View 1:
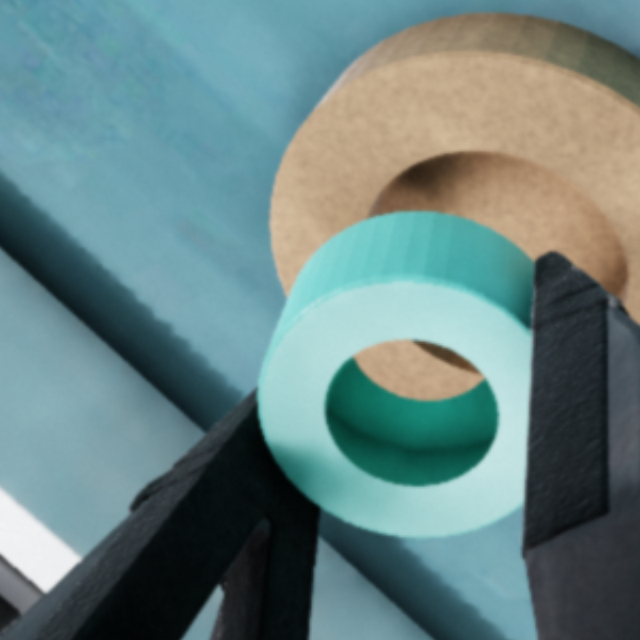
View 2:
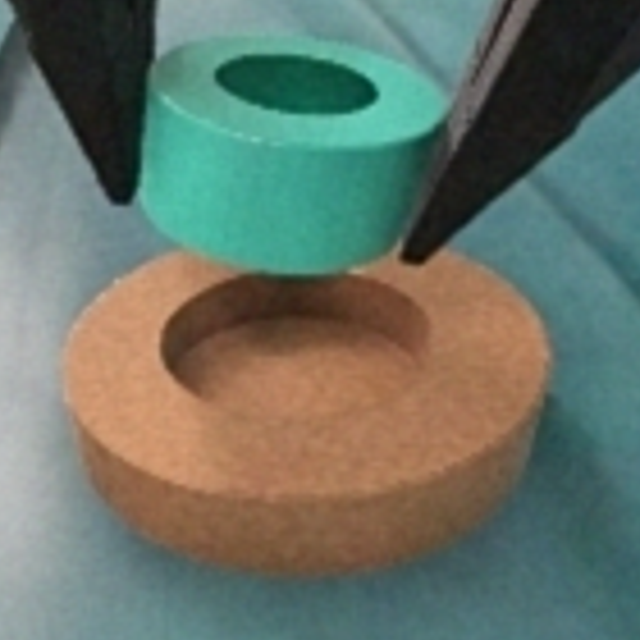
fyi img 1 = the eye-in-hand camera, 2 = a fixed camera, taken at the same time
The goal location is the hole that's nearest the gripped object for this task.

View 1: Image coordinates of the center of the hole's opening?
(491, 270)
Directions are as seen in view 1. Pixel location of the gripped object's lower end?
(424, 334)
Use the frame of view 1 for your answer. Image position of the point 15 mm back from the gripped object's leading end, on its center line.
(414, 396)
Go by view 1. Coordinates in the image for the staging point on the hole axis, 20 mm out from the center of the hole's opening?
(464, 346)
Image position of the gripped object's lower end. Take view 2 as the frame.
(271, 204)
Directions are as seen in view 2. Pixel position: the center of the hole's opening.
(292, 333)
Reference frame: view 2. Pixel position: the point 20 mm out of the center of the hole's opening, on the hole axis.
(293, 226)
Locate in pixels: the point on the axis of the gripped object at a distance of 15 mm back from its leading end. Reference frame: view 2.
(290, 110)
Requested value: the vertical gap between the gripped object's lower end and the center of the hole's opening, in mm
21.4 mm
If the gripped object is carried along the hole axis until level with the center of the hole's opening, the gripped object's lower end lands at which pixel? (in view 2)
(272, 317)
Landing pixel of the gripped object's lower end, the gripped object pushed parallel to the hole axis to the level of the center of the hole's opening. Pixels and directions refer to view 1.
(456, 254)
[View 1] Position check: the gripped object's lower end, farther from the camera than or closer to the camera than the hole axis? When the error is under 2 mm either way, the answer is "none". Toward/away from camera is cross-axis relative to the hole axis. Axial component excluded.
none
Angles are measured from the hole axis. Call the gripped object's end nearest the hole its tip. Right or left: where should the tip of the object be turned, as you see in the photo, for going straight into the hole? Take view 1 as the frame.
right
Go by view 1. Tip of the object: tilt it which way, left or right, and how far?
7.8° to the right
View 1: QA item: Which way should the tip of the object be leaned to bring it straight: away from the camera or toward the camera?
The tip should be leaned 8.4° toward the camera.
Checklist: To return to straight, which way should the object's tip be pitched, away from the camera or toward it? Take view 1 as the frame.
The tip should be pitched 8.4° toward the camera.
